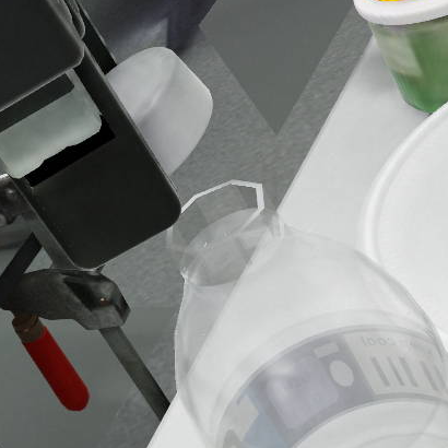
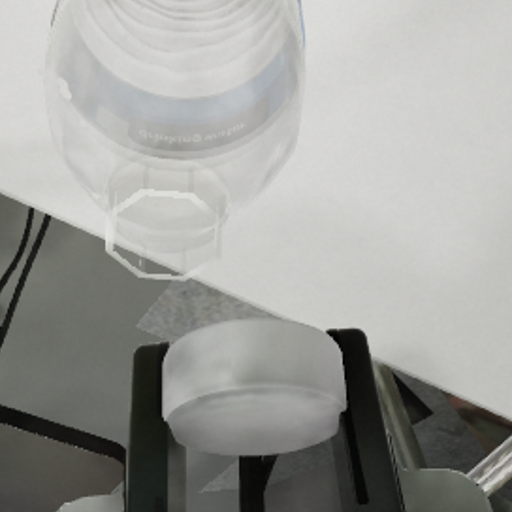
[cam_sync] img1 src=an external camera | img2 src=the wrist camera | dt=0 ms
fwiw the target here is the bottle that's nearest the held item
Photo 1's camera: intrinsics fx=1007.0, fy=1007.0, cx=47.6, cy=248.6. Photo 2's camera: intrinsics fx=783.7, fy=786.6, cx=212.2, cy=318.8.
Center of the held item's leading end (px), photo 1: (152, 147)
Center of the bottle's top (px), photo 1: (214, 216)
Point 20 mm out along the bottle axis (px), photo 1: (171, 144)
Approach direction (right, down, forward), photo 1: [0.51, 0.73, 0.46]
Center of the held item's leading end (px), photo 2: (251, 358)
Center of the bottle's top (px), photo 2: (165, 237)
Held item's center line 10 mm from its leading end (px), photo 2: (255, 415)
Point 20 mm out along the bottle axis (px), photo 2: (160, 315)
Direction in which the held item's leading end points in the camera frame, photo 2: [-0.03, -0.87, 0.49]
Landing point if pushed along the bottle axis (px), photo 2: (248, 240)
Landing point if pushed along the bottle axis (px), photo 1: (219, 258)
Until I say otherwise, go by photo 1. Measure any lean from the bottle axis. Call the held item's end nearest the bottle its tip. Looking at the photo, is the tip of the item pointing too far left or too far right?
It's pointing too far right.
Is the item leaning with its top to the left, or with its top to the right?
Top to the left
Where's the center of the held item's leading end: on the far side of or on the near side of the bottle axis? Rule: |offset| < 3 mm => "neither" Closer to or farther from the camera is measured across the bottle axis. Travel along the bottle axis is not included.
Near side
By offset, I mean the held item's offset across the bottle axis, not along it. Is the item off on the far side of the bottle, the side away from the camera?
No
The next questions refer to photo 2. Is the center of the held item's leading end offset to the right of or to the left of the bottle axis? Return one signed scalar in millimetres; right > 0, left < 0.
+15.7
